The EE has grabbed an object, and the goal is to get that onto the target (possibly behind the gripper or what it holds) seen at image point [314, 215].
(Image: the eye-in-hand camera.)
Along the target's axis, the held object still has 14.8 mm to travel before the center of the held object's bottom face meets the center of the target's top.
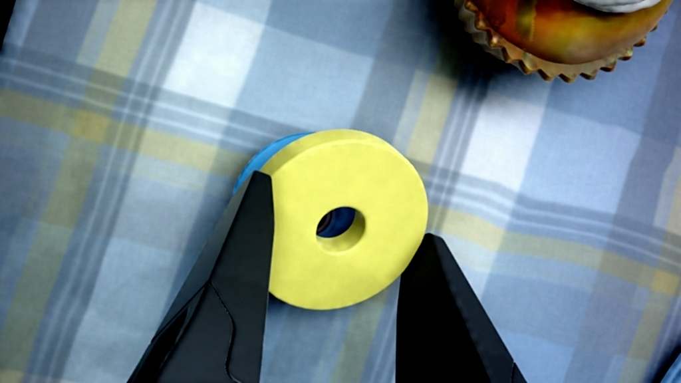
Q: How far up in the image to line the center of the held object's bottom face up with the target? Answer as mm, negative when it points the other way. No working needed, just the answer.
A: -1.1

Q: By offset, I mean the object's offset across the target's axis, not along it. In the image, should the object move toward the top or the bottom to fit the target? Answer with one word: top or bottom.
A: bottom

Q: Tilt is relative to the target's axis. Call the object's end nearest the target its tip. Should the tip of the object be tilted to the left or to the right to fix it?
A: The tip should be tilted to the right.

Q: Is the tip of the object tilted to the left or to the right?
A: The tip is tilted to the left.

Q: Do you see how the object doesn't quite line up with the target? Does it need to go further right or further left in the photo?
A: It needs to go further left.

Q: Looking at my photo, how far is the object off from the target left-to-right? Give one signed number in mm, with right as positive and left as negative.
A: +2.2 mm

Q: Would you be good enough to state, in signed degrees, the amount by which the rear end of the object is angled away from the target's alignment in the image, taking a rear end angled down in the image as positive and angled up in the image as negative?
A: +23°

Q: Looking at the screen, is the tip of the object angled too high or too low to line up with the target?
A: Too high

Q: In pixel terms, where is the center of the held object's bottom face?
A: (331, 215)

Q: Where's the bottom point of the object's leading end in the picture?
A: (320, 292)

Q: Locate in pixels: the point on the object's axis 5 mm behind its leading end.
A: (337, 225)

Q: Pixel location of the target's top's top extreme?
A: (314, 131)

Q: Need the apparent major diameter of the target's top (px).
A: 167 px

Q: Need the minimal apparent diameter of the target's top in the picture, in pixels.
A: 163 px

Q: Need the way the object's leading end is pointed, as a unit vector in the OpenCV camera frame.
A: [-0.31, -0.41, 0.86]

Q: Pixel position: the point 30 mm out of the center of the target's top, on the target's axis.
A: (331, 225)

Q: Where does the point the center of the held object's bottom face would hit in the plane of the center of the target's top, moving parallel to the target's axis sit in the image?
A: (322, 211)
